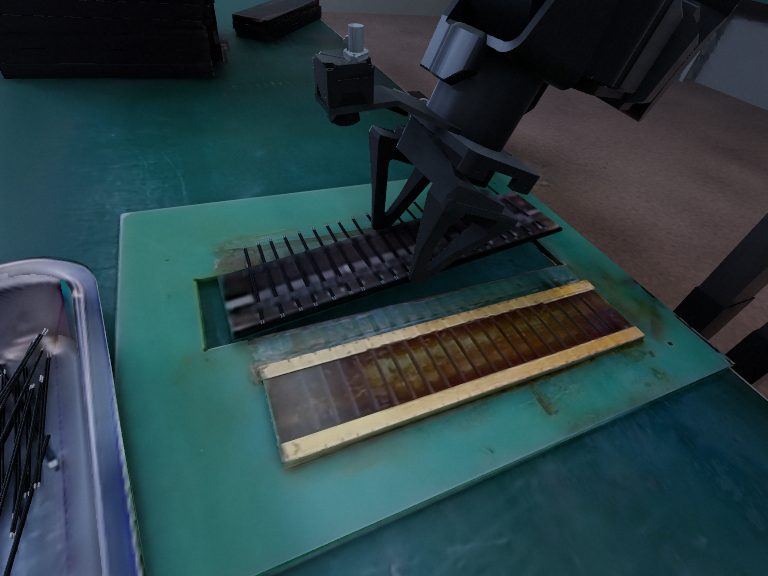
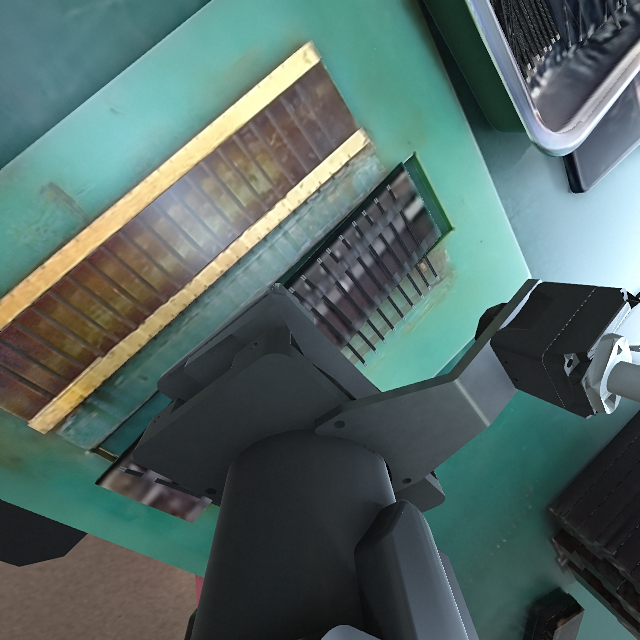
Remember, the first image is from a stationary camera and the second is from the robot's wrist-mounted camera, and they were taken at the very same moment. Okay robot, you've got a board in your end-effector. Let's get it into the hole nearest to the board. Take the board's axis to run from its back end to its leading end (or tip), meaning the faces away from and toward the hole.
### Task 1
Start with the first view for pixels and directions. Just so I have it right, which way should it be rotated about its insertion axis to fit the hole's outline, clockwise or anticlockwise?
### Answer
Clockwise

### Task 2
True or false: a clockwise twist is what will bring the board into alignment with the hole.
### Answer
True

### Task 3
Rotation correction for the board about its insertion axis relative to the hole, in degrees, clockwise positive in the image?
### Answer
+2

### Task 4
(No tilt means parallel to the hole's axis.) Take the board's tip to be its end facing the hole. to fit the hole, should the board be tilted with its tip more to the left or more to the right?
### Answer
left
